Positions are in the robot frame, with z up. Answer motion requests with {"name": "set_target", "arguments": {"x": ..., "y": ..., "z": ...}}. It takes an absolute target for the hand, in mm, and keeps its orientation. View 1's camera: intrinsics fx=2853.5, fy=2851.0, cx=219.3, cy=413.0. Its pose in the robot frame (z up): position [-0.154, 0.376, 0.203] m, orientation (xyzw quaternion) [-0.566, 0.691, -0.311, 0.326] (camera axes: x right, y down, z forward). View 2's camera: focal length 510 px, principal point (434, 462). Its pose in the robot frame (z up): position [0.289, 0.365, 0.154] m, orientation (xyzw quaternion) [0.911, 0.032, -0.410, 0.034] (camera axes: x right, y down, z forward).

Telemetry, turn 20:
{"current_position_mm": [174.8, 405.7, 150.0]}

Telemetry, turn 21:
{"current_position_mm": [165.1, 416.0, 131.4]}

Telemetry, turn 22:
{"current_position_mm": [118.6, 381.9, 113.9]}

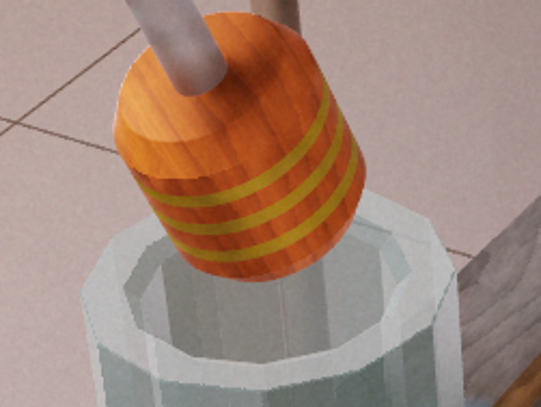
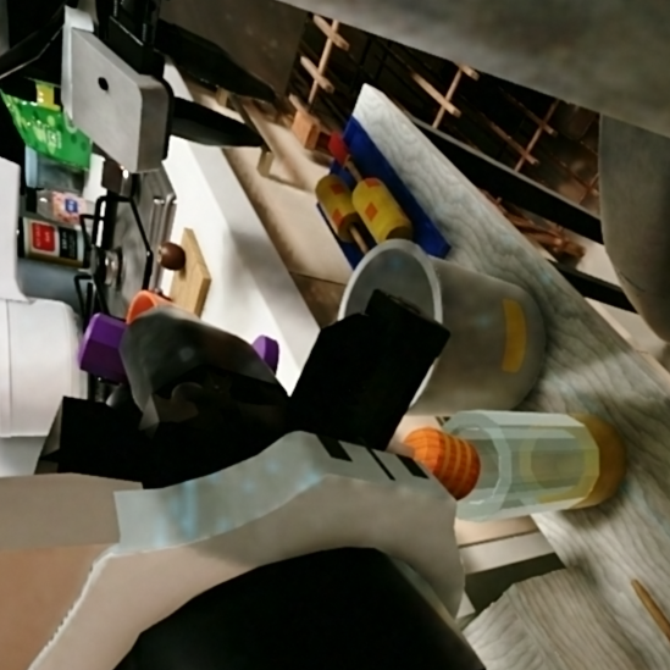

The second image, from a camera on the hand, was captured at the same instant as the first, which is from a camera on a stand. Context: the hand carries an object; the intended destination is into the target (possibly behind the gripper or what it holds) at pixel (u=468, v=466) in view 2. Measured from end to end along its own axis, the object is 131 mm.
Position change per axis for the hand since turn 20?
[-56.2, -23.8, -36.1]
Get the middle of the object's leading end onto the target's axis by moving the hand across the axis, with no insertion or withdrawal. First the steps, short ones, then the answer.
Now at [118.6, 381.9, 113.9]
Move by [-3.6, 2.7, 0.0]
x: 118.6 - 3.6 = 115.0
y: 381.9 + 2.7 = 384.6
z: 113.9 + 0.0 = 113.9
Final answer: {"name": "set_target", "arguments": {"x": 115.0, "y": 384.6, "z": 113.9}}
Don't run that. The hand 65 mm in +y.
{"name": "set_target", "arguments": {"x": 118.6, "y": 446.9, "z": 113.9}}
